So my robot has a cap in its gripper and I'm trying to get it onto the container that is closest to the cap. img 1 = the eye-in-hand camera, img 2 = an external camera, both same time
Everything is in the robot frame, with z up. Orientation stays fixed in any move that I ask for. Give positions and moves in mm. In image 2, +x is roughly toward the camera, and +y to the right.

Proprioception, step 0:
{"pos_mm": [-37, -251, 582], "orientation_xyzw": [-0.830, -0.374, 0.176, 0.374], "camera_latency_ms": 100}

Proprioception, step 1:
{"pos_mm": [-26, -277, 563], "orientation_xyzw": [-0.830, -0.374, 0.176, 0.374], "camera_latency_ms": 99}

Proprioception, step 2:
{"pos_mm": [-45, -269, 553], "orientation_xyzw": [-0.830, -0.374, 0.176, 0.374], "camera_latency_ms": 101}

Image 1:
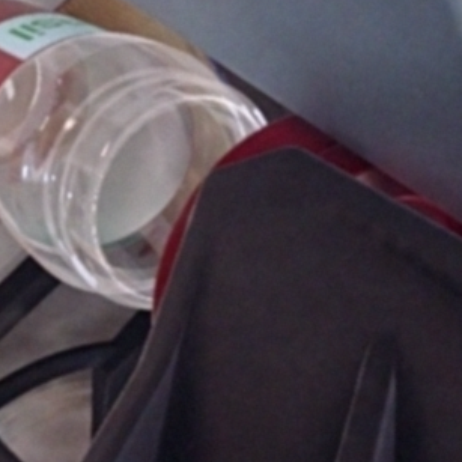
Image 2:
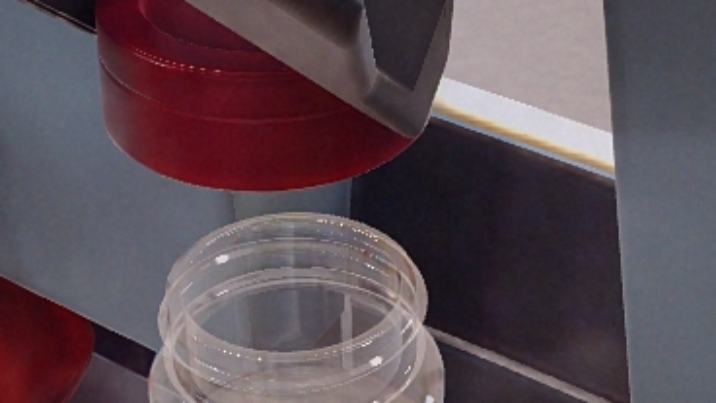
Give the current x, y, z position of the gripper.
[-45, -269, 553]
